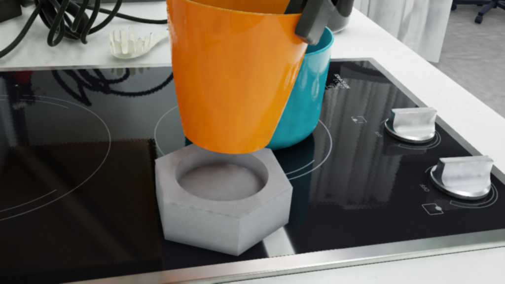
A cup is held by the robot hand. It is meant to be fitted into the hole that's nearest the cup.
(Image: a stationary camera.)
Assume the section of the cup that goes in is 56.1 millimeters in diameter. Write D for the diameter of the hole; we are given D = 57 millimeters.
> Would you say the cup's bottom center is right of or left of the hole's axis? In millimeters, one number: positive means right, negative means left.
2.1
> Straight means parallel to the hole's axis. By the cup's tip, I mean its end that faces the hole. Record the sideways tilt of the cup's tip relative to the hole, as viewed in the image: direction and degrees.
Left, 3°
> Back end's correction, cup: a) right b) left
b
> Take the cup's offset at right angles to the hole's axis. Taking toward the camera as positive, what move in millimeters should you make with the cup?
-2.0 mm
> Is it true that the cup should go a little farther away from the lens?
Yes
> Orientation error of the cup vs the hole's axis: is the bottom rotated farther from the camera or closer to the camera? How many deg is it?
closer, 4°
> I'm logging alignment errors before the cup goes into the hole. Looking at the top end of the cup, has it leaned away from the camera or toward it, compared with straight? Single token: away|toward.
away
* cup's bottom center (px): [227, 133]
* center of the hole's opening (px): [222, 172]
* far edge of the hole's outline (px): [223, 147]
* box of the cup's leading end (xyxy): [183, 115, 270, 155]
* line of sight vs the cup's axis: 64°
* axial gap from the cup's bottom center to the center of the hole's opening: 28.5 mm
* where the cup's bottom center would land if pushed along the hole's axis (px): [225, 174]
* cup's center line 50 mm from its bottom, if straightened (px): [231, 52]
